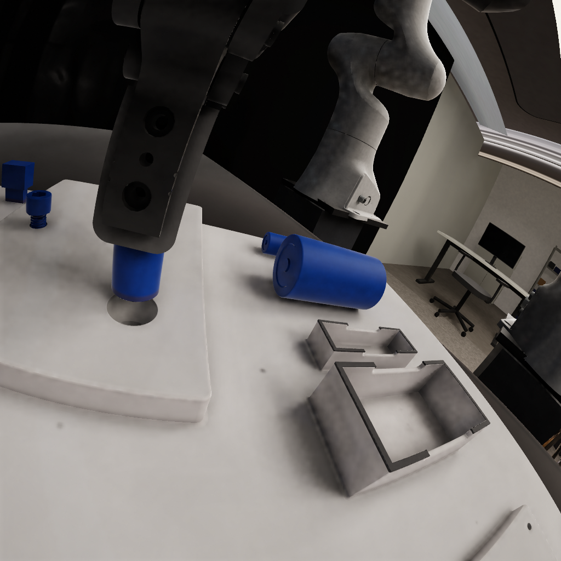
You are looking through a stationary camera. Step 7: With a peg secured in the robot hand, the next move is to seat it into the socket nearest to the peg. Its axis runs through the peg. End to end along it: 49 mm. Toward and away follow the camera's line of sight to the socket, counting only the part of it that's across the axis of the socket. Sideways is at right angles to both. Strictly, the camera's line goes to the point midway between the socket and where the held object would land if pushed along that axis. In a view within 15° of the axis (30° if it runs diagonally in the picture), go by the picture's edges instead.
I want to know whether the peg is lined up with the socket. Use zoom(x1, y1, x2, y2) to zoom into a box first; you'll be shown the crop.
zoom(80, 230, 210, 360)
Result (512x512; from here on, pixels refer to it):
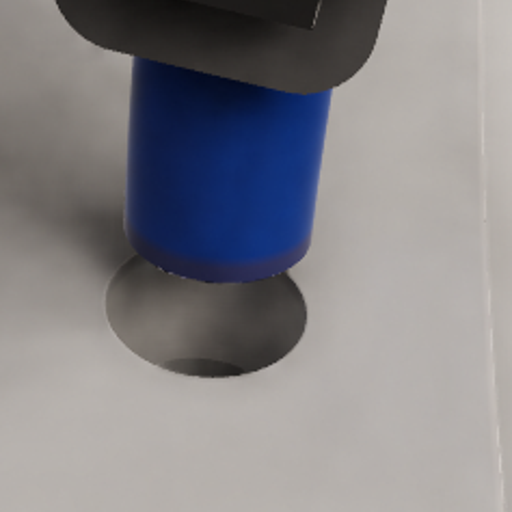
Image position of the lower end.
[217, 232]
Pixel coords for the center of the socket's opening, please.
[206, 303]
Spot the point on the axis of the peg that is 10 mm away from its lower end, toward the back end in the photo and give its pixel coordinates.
[227, 123]
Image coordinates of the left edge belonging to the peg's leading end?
[124, 224]
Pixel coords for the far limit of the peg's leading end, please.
[222, 184]
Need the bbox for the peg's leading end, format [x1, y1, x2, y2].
[124, 184, 310, 288]
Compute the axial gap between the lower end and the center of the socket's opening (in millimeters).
3 mm
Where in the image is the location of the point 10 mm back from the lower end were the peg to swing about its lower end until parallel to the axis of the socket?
[229, 128]
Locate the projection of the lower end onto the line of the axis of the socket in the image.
[208, 271]
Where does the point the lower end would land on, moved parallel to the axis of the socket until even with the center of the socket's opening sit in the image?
[215, 263]
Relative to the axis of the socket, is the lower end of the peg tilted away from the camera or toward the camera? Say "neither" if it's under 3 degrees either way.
Toward
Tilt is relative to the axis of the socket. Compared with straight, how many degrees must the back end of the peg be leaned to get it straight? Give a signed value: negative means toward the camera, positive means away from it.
-5°
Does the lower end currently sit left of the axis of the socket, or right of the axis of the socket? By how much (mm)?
Right, 1 mm
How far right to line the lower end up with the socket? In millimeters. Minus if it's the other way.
-1
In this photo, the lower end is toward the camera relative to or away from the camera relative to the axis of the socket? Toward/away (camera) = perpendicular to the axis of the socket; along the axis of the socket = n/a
Away
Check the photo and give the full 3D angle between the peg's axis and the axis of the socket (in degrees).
5 degrees
